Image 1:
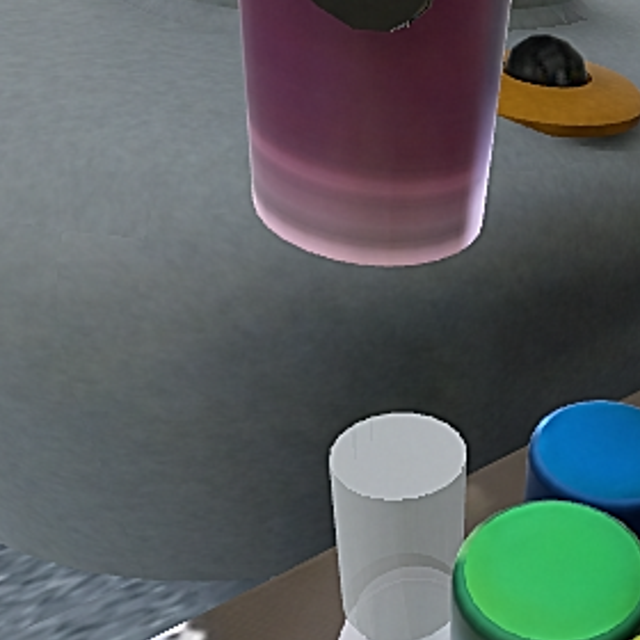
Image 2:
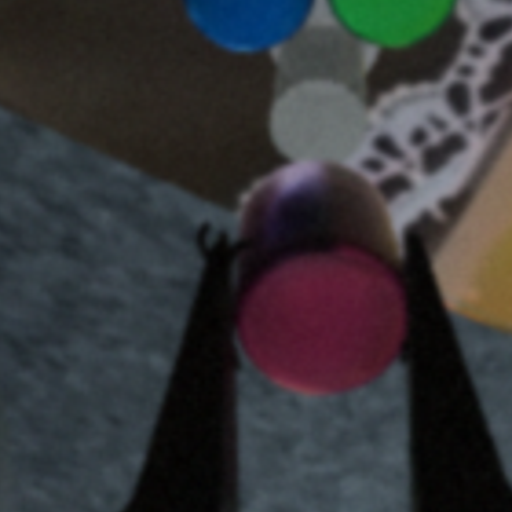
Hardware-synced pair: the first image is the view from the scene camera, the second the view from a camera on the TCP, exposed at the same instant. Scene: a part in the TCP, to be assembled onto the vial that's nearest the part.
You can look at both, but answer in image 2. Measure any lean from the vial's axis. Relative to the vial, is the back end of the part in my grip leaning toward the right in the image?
Yes
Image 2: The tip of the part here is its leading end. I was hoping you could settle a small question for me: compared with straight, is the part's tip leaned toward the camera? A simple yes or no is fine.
No
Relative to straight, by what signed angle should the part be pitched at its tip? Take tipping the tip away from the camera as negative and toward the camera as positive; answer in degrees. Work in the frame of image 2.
+6.4°
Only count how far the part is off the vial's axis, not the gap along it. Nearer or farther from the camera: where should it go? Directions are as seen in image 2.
nearer
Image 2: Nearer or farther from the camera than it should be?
farther
